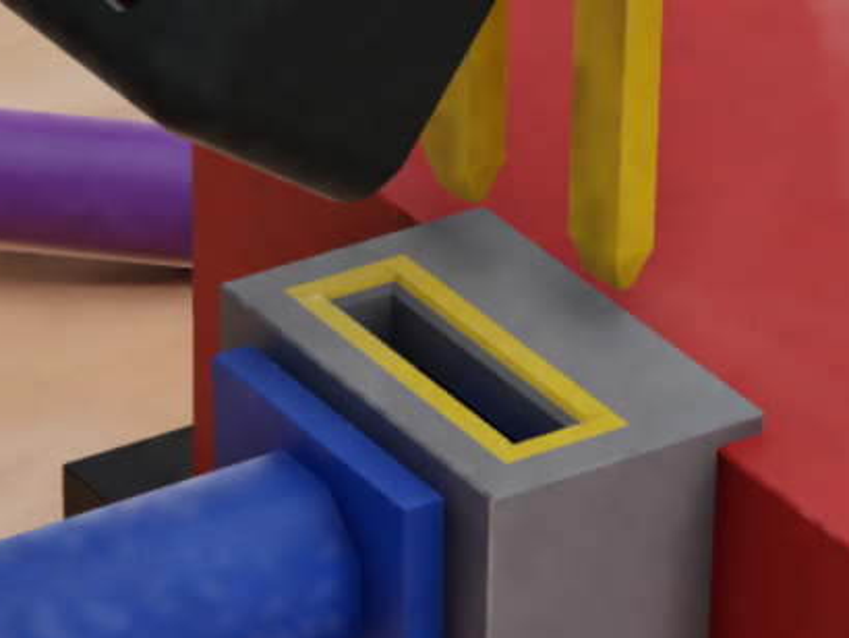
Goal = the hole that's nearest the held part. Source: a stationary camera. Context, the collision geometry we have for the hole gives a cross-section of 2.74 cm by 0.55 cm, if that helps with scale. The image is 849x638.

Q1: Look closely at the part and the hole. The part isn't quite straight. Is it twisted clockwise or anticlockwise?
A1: anticlockwise
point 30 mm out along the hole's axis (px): [460, 29]
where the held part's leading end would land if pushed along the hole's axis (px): [533, 272]
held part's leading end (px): [534, 236]
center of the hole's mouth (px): [453, 356]
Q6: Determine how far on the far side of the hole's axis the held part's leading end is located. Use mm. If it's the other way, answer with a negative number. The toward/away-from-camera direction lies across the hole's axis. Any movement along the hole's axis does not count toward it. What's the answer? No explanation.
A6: +14.7
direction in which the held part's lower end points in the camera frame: [0.01, 0.82, 0.57]
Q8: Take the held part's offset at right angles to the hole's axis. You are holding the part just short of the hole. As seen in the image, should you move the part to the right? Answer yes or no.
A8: No
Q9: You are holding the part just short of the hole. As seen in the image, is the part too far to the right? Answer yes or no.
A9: Yes
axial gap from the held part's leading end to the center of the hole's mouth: 3.4 mm
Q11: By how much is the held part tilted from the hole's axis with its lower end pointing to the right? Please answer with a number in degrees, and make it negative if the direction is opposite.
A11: 0
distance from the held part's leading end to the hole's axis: 16.1 mm
